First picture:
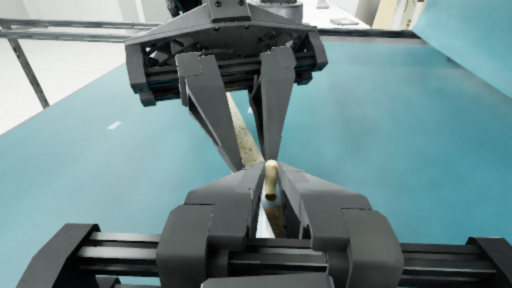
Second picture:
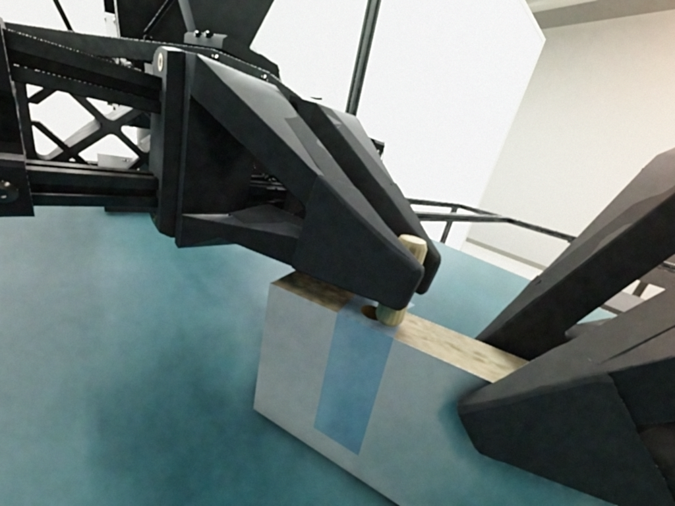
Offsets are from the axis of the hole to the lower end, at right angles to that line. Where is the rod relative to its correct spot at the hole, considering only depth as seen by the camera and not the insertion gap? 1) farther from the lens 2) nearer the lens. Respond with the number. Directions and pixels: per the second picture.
2
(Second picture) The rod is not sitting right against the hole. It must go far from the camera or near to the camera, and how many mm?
Far from the camera, by 1.9 mm.
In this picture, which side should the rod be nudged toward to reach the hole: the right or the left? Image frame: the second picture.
It should be nudged toward the left.
